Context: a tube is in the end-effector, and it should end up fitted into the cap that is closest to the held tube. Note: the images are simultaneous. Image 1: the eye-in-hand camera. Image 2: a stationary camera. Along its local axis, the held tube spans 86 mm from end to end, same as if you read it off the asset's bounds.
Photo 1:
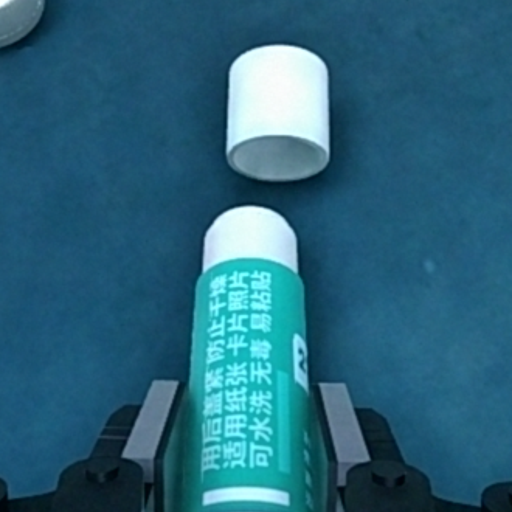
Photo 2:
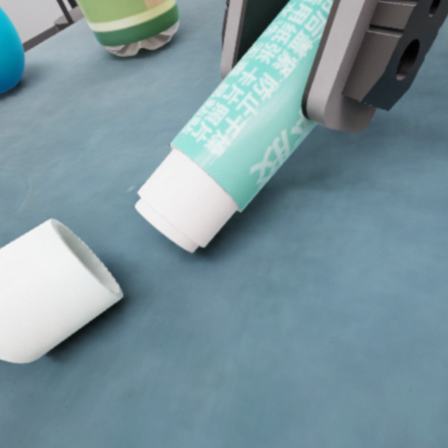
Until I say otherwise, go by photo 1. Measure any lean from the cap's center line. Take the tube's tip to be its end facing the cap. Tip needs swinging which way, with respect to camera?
Toward the camera.

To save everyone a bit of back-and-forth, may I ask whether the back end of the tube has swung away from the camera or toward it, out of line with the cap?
Toward

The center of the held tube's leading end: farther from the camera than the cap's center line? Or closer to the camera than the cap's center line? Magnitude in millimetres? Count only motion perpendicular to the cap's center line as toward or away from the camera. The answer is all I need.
0 mm
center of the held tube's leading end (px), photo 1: [250, 232]
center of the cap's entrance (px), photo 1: [277, 159]
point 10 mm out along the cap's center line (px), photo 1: [277, 196]
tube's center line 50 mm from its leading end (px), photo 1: [248, 426]
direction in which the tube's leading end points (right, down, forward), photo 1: [0.01, -0.76, 0.65]
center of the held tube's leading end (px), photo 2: [165, 230]
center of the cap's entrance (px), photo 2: [90, 259]
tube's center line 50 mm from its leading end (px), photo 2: [290, 82]
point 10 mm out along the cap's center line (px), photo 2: [124, 237]
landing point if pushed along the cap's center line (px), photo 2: [99, 274]
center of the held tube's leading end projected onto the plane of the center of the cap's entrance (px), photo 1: [252, 159]

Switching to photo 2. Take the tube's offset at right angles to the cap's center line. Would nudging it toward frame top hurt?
No

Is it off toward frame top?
No
